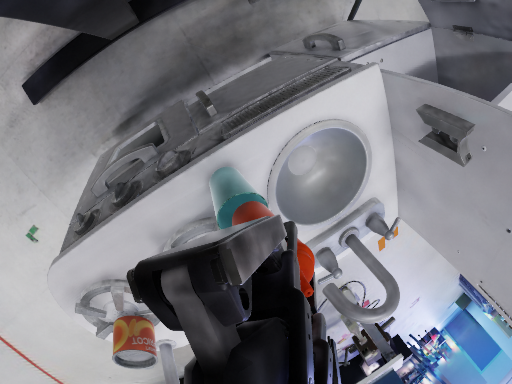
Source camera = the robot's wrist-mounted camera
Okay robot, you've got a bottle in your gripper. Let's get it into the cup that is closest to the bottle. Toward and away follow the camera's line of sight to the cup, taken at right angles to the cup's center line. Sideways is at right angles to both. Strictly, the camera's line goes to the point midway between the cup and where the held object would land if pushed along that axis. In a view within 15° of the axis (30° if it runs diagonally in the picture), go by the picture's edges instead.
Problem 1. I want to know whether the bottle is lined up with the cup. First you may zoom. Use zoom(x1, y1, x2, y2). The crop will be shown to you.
zoom(180, 164, 400, 384)
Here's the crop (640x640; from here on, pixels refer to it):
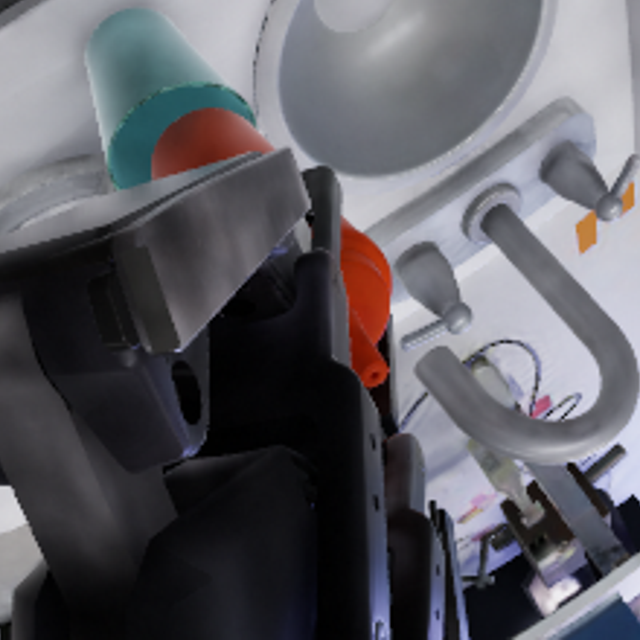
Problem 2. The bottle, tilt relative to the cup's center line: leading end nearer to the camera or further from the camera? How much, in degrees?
15° further
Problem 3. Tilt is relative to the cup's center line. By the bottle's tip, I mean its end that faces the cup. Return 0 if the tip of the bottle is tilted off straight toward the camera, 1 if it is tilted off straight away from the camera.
1
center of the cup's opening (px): x=184, y=150
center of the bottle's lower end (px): x=206, y=161
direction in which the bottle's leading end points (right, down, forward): [-0.28, -0.25, 0.93]
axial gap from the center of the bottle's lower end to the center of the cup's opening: 7.0 mm
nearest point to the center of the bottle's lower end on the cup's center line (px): x=191, y=163
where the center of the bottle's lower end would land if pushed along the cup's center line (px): x=199, y=148
